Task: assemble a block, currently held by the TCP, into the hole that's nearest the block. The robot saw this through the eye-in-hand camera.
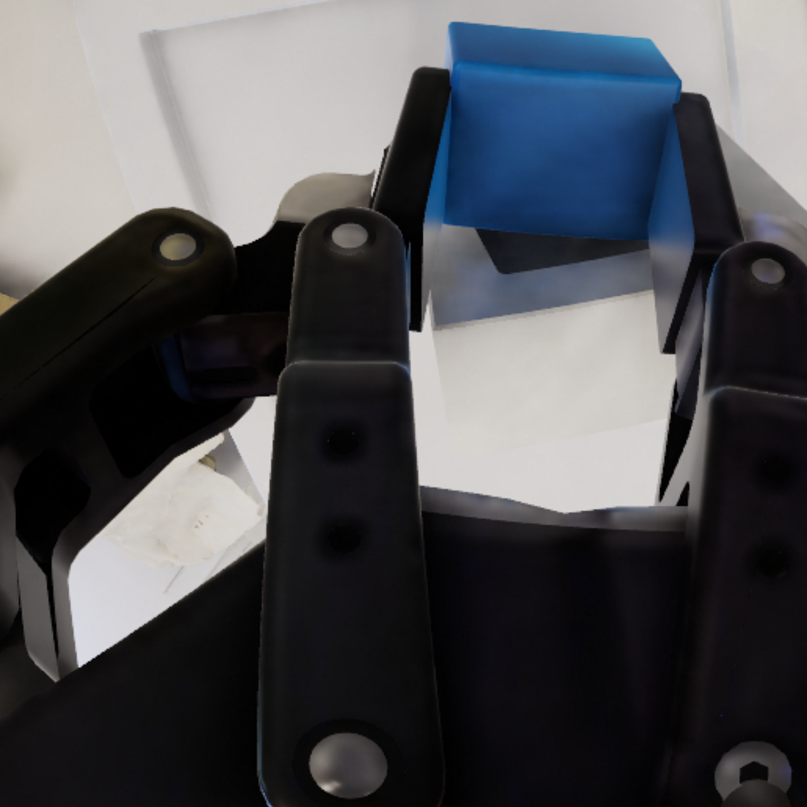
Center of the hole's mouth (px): x=588, y=231
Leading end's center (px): x=538, y=208
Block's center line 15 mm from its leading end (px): x=549, y=131
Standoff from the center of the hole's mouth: 5 mm
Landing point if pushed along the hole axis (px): x=540, y=233
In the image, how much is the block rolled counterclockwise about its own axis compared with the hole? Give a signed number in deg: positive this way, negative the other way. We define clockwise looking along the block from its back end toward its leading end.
-9
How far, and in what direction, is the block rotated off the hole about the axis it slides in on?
9 degrees clockwise
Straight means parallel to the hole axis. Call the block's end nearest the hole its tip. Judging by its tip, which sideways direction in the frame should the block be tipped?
Right
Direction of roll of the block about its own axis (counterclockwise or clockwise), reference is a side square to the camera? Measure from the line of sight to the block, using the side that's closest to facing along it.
Counterclockwise
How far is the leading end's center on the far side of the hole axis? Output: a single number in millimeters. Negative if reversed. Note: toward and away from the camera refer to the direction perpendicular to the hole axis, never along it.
+1
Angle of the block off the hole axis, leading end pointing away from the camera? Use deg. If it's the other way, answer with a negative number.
+5
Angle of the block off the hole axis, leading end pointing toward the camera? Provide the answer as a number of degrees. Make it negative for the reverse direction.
-5
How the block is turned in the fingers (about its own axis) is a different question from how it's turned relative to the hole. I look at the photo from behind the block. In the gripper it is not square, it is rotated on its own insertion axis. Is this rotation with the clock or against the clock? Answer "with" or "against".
against
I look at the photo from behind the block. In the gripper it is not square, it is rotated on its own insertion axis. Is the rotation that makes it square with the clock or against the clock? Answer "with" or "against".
with
